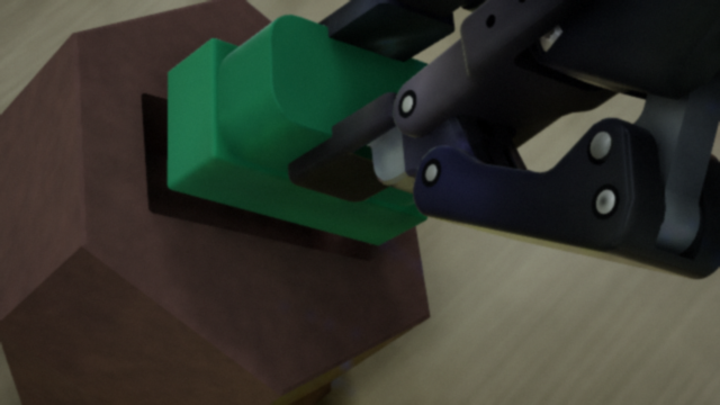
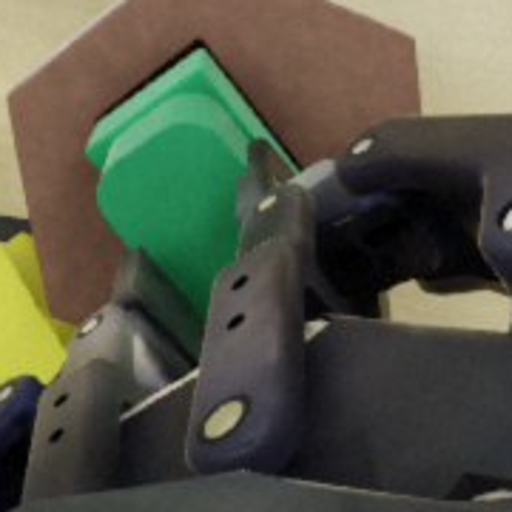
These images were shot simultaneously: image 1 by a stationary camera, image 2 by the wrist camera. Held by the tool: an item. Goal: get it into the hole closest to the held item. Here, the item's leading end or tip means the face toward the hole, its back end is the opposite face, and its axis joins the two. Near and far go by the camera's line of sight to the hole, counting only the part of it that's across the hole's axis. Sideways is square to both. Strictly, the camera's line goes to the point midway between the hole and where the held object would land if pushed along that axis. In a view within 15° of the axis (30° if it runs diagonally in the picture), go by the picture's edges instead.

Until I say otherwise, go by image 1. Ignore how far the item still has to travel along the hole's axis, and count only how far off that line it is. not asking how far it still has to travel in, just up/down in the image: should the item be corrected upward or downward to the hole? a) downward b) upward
a
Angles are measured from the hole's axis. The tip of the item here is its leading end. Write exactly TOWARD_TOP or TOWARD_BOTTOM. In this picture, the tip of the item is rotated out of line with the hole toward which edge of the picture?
TOWARD_TOP
